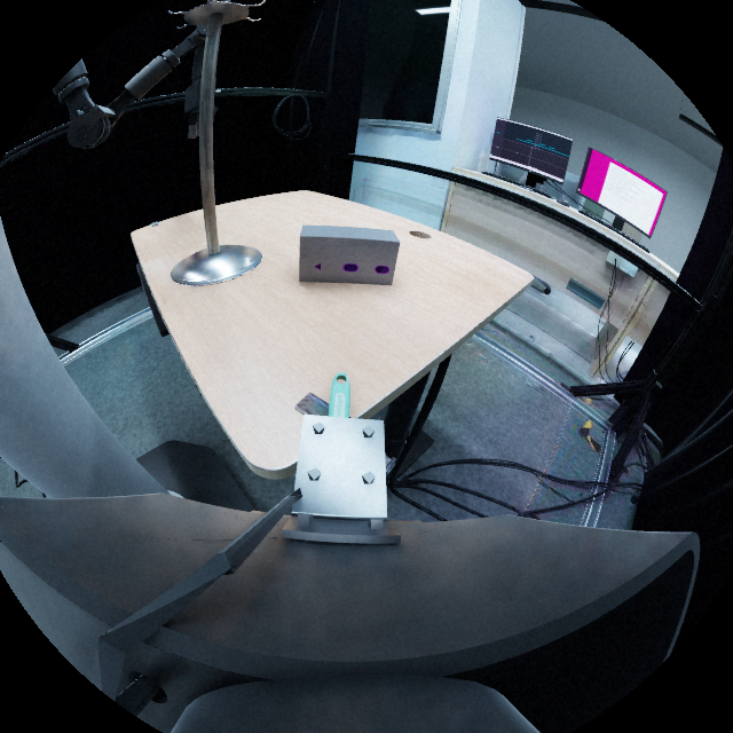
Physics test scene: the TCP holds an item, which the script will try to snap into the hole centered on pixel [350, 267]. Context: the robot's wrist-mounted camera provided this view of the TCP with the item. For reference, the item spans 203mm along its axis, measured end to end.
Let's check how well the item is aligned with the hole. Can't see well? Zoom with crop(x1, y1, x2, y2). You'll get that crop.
crop(190, 190, 430, 430)
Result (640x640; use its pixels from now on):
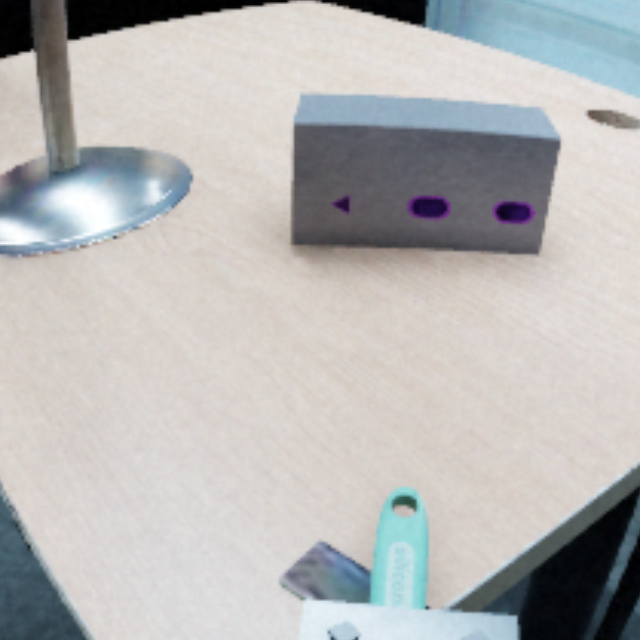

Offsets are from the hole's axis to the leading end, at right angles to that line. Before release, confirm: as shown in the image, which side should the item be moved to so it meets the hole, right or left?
Right

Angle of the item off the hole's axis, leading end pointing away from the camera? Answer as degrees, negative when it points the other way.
-8

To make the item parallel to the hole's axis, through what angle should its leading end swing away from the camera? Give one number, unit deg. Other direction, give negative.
8

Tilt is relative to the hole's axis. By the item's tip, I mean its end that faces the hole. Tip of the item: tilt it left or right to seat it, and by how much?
Left by 7°

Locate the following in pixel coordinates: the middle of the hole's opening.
[429, 207]

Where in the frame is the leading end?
[405, 488]

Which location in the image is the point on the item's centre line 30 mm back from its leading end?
[399, 580]

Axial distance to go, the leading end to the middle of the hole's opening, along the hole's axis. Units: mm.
Hard to tell from this far: roughly 161 to 199 mm. A closer look would help.

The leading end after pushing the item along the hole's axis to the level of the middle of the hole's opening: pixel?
[387, 216]
